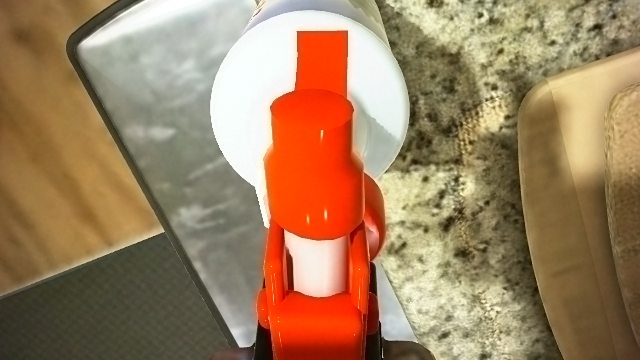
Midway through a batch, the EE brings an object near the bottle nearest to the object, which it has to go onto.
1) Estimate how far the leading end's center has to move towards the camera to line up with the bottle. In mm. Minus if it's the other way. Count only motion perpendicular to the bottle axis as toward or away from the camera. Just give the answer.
-3
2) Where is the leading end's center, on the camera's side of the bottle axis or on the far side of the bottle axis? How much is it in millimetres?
3 mm to the camera's side
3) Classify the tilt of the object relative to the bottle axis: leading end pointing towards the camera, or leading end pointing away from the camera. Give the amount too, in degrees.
11.8° towards
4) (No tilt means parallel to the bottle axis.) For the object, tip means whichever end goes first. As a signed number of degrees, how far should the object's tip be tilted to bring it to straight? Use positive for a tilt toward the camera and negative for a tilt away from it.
-11.8°
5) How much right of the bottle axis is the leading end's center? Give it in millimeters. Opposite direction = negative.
9
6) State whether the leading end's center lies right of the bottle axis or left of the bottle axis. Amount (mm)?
9 mm right
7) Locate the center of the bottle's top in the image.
(301, 205)
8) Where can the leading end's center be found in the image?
(329, 206)
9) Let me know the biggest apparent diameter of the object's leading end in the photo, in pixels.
109
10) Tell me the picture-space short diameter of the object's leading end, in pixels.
85
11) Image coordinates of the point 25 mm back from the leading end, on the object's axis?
(327, 263)
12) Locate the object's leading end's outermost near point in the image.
(332, 162)
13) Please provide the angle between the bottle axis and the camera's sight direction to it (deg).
26.8
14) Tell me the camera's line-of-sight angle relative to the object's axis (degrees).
38.6
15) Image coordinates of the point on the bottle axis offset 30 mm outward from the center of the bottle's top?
(296, 254)
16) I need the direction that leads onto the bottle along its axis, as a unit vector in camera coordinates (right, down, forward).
[0.02, -0.42, 0.91]
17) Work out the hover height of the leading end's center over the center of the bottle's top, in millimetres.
7
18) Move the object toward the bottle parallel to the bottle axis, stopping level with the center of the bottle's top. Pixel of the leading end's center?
(329, 197)
